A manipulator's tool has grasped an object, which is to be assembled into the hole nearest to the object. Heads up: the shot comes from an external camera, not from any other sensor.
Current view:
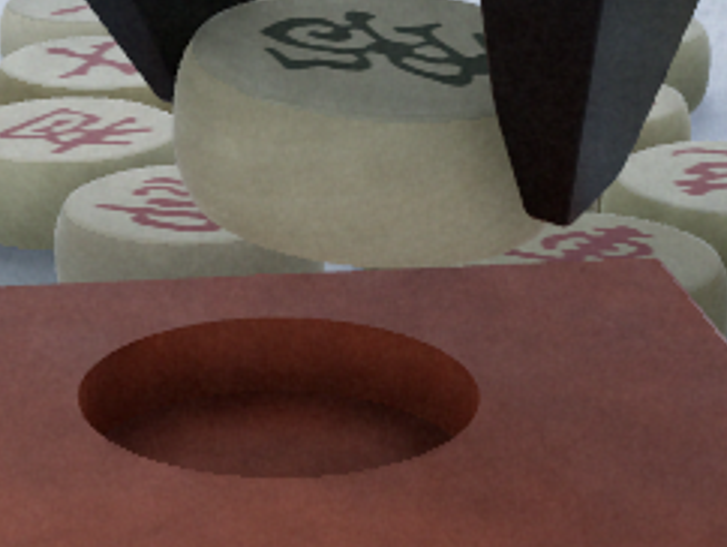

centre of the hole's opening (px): x=277, y=390
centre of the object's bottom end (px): x=370, y=188
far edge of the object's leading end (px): x=369, y=116
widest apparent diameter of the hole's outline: 402 px
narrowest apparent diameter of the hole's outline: 160 px
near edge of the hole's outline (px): x=272, y=478
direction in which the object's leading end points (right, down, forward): [-0.03, 0.88, 0.48]
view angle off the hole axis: 66°
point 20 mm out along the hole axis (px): x=278, y=185
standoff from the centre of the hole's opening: 0.0183 m
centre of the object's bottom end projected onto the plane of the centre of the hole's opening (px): x=367, y=372
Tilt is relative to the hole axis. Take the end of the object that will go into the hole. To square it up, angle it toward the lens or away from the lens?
Toward the lens
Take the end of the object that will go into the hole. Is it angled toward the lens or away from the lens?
Away from the lens
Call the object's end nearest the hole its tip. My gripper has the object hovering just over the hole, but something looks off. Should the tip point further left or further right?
Further right.
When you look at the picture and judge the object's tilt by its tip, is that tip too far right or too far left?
The tip is too far left.
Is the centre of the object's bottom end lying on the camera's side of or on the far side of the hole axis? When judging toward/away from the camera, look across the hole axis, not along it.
far side
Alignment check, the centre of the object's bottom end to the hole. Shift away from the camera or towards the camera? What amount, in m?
0.0046 m towards
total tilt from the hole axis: 6°
